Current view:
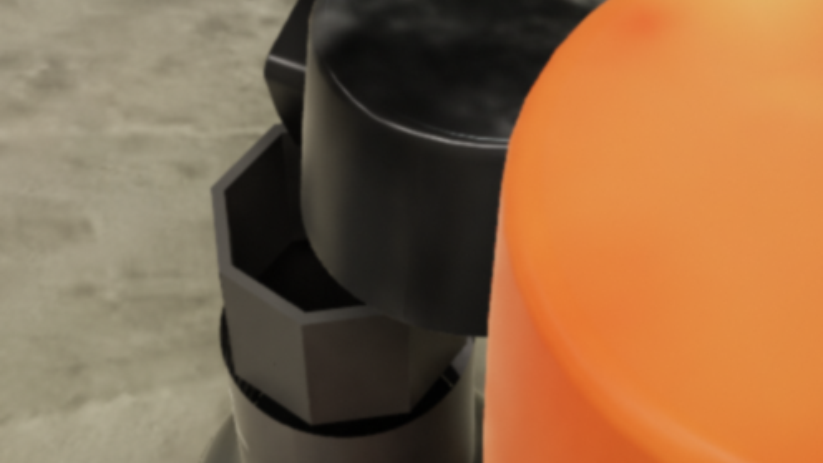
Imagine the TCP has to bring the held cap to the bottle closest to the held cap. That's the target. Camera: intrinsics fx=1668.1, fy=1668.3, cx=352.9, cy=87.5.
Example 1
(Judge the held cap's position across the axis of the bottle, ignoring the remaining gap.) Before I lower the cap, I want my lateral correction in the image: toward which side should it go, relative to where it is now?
The left.

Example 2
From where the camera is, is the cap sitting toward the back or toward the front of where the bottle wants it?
front

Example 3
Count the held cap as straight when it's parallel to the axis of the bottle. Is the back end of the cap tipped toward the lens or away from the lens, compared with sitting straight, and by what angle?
Away from the lens, 7.8°

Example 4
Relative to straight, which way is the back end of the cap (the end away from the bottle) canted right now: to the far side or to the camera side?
Far side

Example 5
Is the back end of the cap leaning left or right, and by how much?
Right, 4.6°

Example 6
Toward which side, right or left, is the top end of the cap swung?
right
